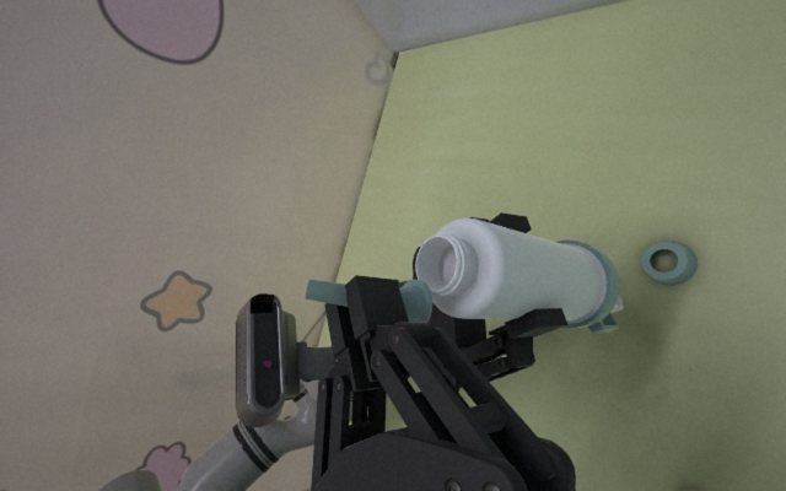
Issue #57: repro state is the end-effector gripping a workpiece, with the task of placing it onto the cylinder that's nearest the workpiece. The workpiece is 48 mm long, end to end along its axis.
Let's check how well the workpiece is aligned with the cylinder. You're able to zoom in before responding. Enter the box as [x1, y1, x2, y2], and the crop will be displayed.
[230, 160, 480, 410]
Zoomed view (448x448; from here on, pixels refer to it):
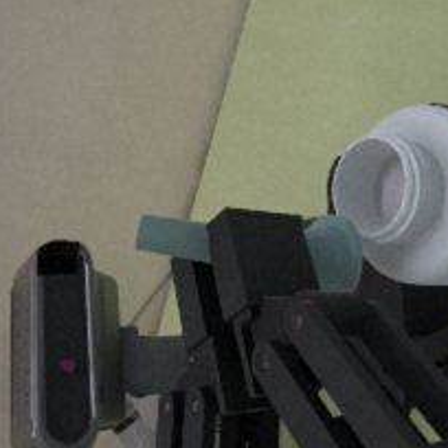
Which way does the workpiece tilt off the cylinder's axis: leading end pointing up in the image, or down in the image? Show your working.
Leading end at [329, 262]
30 mm back along its center line: [215, 244]
If it were straight, that would be at [218, 255]
The difference has a component of 10.8 px up in the image
At about 5.12 px/mm, that's 10.8 / 5.12 = 2.1 mm
Its rear end leans asin(2.1 / 30) = 4° that way, so its leading end points down in the image
=> down
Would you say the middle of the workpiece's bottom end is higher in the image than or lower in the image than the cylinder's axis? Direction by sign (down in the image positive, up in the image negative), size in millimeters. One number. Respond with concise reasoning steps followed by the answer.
Leading end at [329, 262], cylinder at [367, 185]
Gap along the axis ≈ 1.6 mm
Pushed straight on, it lands at [334, 262]
Its miss has a component of 80.4 px down in the image
Scale that way ≈ 4.49 px/mm
Offset = 80.4 / 4.49 = 17.9 mm
=> 17.9
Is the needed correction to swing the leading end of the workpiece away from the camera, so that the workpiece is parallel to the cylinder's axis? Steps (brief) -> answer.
If it were straight, the workpiece would be seen about 46° from end-on
It's seen about 50° from end-on
Its rear end leans 50 - 46 = 4° away from the camera, so its leading end points toward the camera
=> yes
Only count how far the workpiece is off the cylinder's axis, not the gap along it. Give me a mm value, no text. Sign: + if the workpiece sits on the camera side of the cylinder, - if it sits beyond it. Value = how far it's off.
-7.7
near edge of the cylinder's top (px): [409, 187]
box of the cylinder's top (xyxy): [330, 132, 409, 239]
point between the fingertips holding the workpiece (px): [231, 224]
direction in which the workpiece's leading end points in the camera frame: [0.79, 0.22, 0.58]
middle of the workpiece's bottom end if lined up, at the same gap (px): [362, 184]
